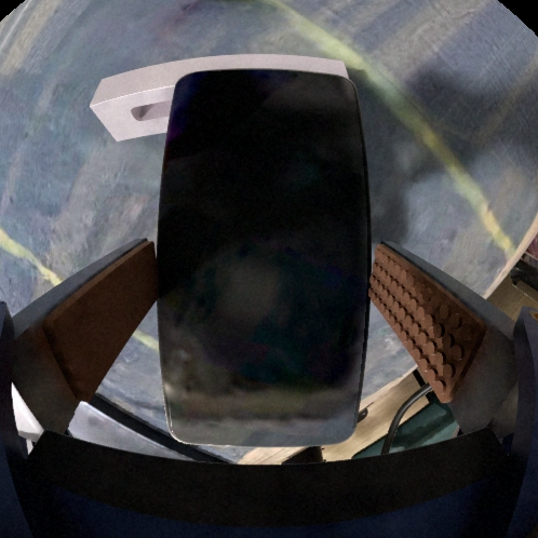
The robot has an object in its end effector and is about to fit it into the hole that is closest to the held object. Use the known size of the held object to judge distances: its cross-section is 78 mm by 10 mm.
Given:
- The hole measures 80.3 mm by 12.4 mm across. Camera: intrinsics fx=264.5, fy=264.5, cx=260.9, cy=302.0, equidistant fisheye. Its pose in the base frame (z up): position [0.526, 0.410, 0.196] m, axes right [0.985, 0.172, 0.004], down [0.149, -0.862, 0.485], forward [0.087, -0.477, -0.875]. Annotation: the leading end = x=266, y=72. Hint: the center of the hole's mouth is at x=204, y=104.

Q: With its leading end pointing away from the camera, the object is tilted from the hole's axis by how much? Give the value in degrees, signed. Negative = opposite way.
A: -9

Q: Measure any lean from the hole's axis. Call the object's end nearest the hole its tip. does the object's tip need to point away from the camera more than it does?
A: yes

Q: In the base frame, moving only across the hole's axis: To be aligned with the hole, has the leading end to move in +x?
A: No

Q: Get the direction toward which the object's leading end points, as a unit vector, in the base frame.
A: [-0.14, 0.91, -0.40]

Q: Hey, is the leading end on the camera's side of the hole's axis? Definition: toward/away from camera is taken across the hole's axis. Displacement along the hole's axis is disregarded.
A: Yes

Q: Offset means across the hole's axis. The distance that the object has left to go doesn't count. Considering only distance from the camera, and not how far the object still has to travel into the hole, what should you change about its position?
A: Move it farther from the camera

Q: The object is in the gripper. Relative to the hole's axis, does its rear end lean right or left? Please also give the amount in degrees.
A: 1° right

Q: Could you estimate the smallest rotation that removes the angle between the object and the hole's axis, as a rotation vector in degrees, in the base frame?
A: [-9, -1, 1]
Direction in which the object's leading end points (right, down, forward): [0.01, -1.00, -0.10]
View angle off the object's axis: 46°
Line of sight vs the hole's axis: 44°
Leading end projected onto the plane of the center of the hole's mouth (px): x=266, y=68
